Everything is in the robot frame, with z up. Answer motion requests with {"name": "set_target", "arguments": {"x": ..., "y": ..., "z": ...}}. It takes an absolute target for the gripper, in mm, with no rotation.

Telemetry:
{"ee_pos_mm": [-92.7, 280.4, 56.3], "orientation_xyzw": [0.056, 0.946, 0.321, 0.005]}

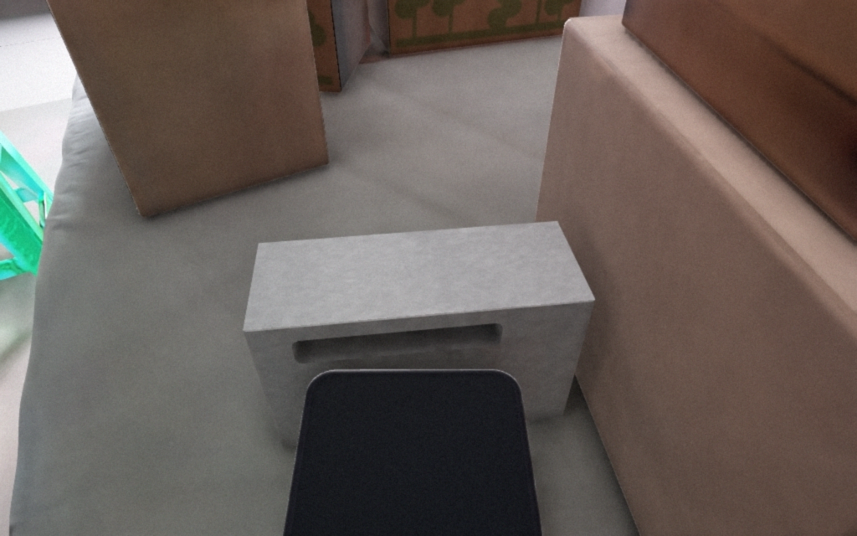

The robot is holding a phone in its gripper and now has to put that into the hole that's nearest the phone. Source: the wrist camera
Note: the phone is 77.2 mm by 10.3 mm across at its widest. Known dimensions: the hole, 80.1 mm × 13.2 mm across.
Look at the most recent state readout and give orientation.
[0.056, 0.946, 0.321, 0.005]
